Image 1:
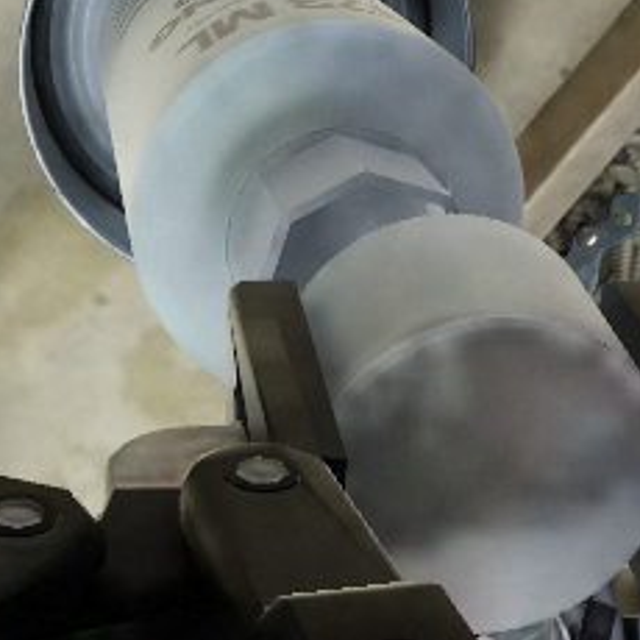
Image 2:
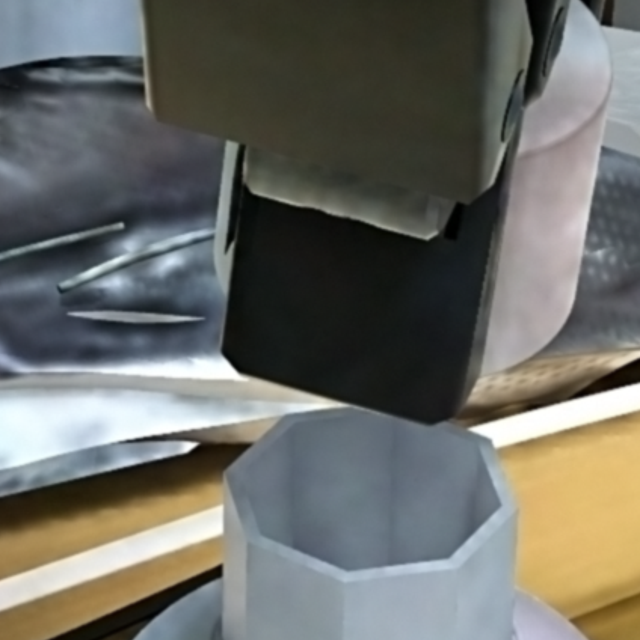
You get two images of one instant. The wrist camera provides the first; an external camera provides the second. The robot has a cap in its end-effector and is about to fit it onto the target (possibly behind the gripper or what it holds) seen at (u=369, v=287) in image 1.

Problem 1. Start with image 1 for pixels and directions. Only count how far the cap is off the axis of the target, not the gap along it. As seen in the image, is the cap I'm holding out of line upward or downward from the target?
downward
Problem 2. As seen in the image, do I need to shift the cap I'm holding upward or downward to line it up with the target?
upward
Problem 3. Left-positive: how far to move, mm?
3 mm
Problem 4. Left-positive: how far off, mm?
-3 mm
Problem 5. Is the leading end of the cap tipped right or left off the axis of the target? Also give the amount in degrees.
Right, 1 degree
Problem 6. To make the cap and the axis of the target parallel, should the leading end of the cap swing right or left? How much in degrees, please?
Left, 1 degree
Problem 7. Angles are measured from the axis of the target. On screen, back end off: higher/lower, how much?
Lower, 6°
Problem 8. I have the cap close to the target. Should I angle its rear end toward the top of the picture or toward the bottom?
Top
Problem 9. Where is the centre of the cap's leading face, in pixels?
(435, 362)
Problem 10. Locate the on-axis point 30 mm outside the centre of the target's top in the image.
(424, 378)
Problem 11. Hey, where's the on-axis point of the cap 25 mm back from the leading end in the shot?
(487, 483)
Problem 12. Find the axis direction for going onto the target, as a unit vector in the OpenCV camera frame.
[-0.04, -0.36, 0.93]
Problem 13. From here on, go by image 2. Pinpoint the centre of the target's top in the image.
(370, 489)
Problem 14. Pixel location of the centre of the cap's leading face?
(394, 269)
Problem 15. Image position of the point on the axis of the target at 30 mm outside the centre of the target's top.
(378, 221)
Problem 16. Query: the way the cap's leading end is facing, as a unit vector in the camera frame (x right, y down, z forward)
[-0.12, 0.79, 0.60]
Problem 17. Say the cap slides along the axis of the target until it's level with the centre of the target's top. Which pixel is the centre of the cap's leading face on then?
(388, 473)
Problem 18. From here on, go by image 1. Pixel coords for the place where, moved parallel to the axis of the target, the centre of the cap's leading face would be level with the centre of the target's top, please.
(392, 294)
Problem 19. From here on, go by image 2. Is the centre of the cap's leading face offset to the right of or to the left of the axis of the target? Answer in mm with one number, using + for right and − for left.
2
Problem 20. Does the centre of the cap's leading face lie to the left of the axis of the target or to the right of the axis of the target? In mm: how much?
Right, 2 mm
